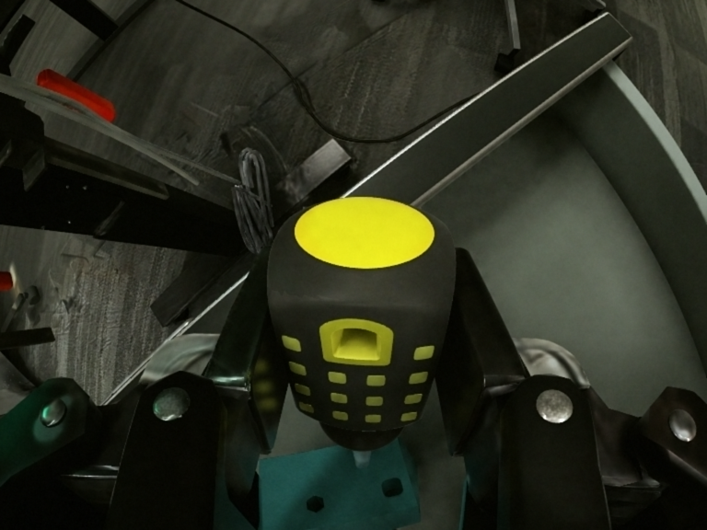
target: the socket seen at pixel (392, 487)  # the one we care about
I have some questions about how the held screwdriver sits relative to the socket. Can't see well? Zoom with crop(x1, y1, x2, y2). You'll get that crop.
crop(330, 410, 440, 520)
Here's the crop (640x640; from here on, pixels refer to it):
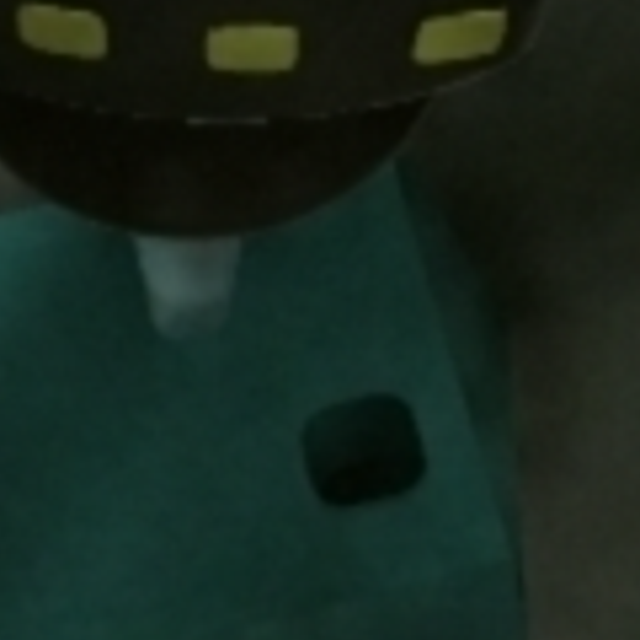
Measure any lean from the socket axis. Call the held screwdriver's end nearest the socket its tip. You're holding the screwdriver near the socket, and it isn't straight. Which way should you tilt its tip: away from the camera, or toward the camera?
toward
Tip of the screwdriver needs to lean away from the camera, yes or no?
No
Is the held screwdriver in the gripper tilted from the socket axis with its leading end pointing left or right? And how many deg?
left, 8 degrees
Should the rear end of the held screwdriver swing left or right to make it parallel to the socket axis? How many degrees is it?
left, 8 degrees
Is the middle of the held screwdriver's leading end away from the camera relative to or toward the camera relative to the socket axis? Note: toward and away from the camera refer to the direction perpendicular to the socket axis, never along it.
away
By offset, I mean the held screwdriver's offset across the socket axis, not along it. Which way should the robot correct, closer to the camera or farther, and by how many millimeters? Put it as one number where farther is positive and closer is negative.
-7.3 mm
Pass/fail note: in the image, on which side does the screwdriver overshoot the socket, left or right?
Left
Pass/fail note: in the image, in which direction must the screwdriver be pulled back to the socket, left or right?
Right
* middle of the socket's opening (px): (362, 449)
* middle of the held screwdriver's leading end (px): (186, 322)
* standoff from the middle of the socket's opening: 12.2 mm
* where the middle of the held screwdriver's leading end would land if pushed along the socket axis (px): (218, 398)
